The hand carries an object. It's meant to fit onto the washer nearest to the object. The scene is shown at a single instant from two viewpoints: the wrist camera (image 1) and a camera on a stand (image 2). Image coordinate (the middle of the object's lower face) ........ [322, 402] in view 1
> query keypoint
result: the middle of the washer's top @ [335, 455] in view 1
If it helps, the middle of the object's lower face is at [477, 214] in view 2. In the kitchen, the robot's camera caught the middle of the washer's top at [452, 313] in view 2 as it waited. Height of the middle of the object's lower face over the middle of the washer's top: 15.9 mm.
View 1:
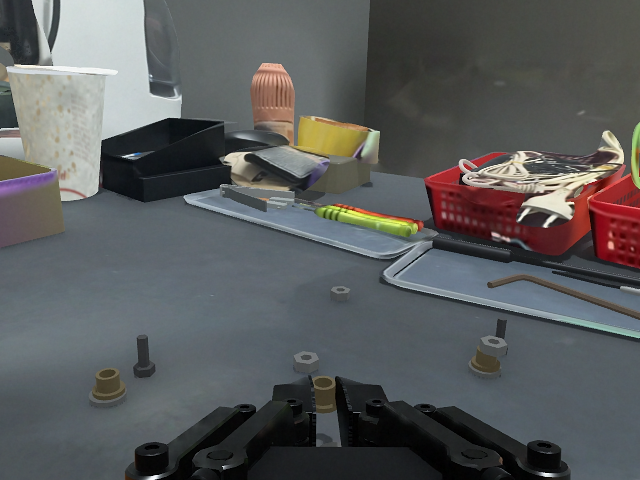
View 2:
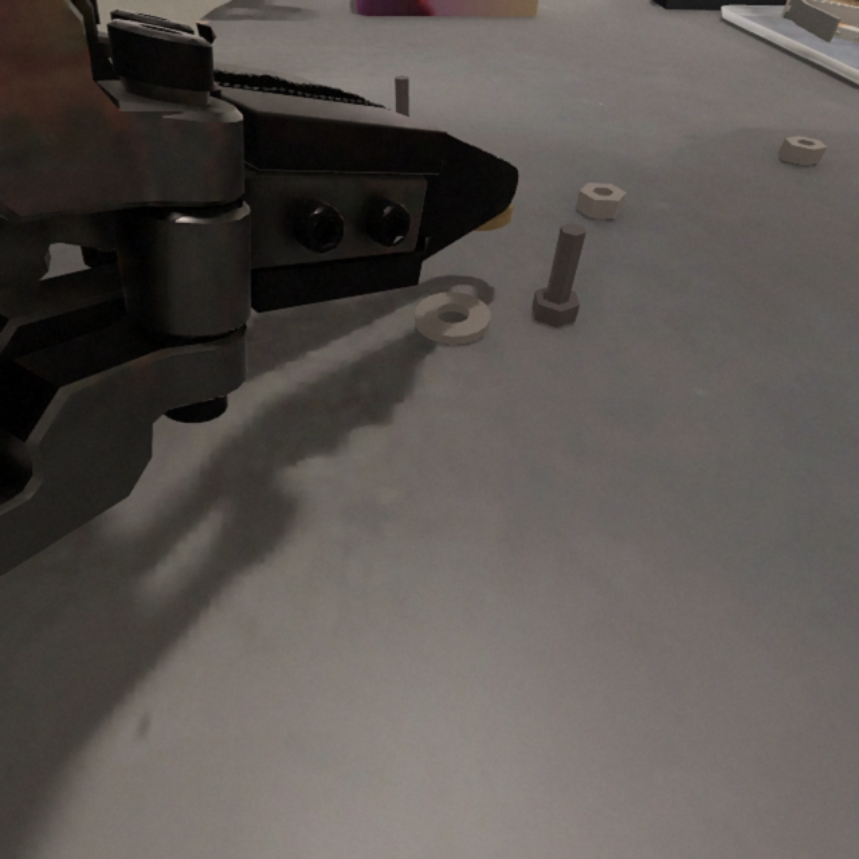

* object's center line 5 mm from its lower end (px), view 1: [323, 391]
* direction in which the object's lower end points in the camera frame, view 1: [-0.02, 0.95, 0.32]
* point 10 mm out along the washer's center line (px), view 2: [455, 269]
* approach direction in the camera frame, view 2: [-0.02, 0.67, 0.74]
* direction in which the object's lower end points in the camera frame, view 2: [0.00, 0.68, 0.74]
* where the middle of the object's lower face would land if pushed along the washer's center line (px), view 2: [471, 284]
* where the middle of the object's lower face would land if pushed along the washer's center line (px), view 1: [321, 437]

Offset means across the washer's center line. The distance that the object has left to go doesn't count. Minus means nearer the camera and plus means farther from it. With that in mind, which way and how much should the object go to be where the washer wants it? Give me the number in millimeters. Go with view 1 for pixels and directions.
-10.4 mm

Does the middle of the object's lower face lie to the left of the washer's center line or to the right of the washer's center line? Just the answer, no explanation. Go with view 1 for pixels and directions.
left

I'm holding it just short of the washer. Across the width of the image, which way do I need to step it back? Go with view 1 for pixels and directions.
To the right.
